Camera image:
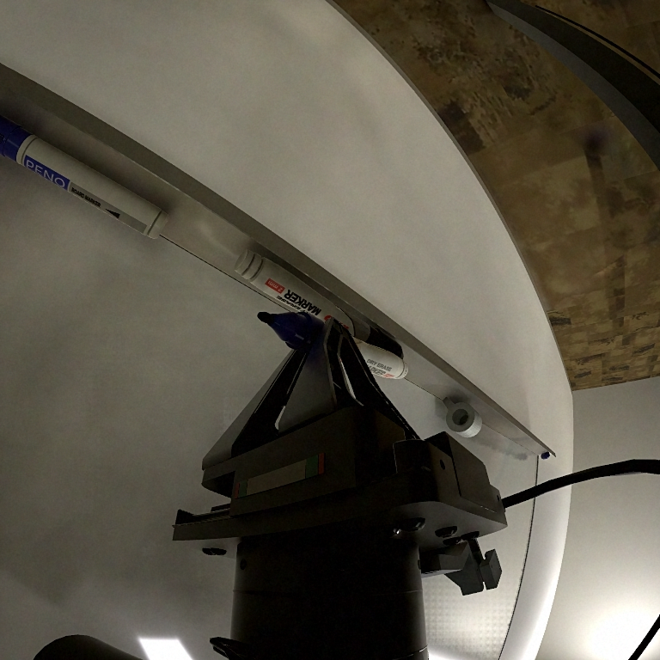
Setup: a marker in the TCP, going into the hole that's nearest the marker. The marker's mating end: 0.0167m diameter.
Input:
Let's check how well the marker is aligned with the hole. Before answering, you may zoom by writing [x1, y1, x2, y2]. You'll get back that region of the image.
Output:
[370, 300, 540, 470]
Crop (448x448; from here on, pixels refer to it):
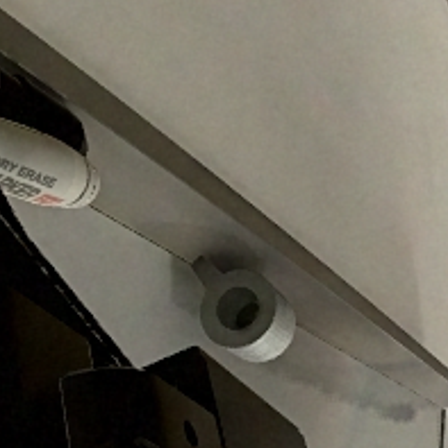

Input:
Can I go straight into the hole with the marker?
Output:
No. Swing the marker's tail end 10.4° toward the top of the picture, pivoting on its leading end. Then slide it straight in.
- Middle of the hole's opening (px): [237, 308]
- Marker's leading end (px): [78, 183]
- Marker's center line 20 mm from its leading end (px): [43, 170]
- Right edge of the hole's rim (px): [258, 302]
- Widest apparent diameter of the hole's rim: 46 px
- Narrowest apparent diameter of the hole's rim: 41 px

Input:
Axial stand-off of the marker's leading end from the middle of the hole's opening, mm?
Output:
Unclear at this size: roughly 149 to 187 mm. A closer look would settle it.
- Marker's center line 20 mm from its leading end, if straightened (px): [43, 156]
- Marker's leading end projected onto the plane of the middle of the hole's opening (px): [237, 308]
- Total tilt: 10.5°
